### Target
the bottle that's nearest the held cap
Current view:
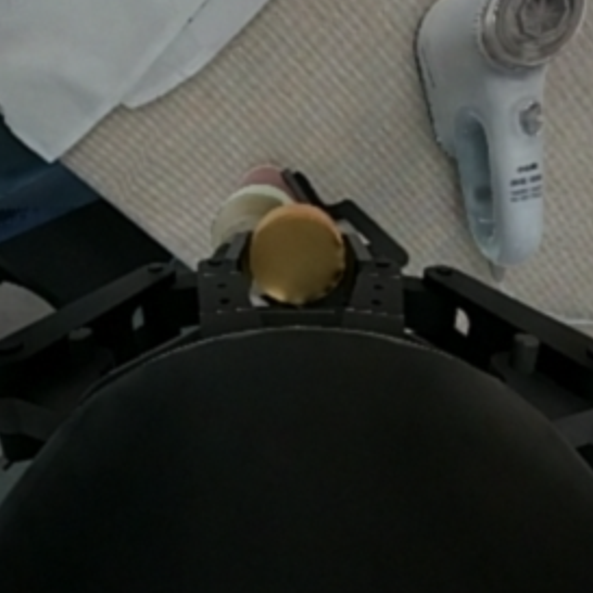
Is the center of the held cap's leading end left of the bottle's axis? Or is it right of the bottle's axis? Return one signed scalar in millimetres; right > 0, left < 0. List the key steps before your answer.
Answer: Leading end at (296, 246), bottle at (250, 265)
Gap along the axis ≈ 6.3 mm
Pushed straight on, it lands at (296, 242)
Its miss has a component of 42.5 px right
Scale that way ≈ 2.09 px/mm
Offset = 42.5 / 2.09 = 20.3 mm
=> +20.3
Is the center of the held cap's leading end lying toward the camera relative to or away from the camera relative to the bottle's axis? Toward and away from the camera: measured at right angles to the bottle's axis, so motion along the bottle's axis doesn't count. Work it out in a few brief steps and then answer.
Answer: Leading end at (296, 246), bottle at (250, 265)
Gap along the axis ≈ 6.3 mm
Pushed straight on, it lands at (296, 242)
Its miss has a component of 28.6 px toward the camera
Scale that way ≈ 1.96 px/mm
Offset = 28.6 / 1.96 = 14.6 mm
=> toward
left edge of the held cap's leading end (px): (252, 240)
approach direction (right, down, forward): [0.02, -0.32, 0.95]
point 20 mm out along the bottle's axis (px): (245, 282)
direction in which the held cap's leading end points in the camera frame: [0.02, -0.31, 0.95]
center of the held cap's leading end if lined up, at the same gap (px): (249, 270)
